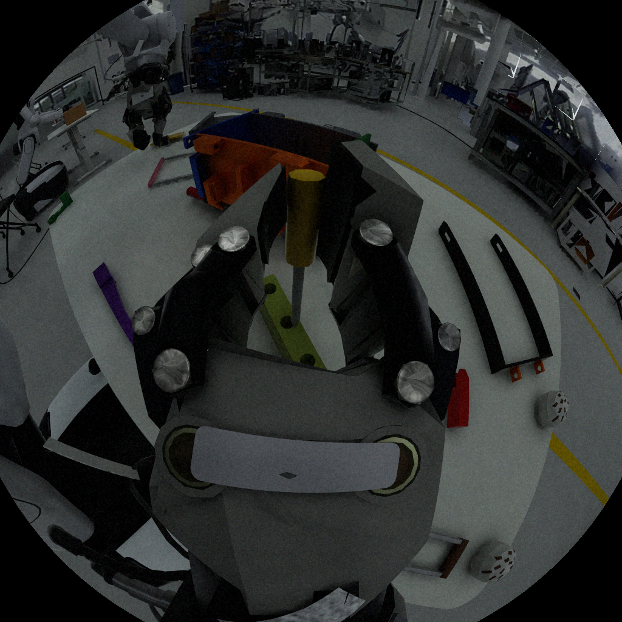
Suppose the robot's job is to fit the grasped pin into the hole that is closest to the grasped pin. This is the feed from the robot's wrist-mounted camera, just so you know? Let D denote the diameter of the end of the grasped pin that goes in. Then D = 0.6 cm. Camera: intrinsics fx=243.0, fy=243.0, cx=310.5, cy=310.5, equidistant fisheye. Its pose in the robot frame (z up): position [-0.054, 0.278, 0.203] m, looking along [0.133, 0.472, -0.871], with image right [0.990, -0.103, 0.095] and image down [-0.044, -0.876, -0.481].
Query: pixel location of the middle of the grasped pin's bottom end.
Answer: [294, 326]
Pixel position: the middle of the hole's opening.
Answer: [287, 322]
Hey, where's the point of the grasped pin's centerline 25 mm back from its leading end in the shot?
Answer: [296, 303]
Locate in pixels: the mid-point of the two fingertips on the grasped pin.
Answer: [306, 175]
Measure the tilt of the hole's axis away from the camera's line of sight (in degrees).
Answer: 26
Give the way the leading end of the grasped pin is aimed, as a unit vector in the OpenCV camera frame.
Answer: [-0.09, 0.62, 0.78]
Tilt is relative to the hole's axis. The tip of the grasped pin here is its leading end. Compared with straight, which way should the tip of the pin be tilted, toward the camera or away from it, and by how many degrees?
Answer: Away from the camera, 9°
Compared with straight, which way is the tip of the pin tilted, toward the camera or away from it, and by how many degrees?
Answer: Toward the camera, 9°
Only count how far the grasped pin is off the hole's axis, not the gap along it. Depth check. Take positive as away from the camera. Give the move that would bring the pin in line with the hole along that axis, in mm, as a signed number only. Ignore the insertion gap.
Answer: +6
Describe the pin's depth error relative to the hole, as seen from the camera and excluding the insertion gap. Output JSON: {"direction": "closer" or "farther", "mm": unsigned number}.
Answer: {"direction": "closer", "mm": 6}
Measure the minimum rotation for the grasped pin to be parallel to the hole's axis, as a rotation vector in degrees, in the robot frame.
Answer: [9, -1, 0]
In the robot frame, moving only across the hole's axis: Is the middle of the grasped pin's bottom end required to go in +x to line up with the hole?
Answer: no
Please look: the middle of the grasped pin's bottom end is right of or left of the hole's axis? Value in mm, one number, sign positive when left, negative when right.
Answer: -6
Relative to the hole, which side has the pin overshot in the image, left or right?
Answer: Right
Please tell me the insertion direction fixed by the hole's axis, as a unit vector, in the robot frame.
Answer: [0.00, 0.00, -1.00]
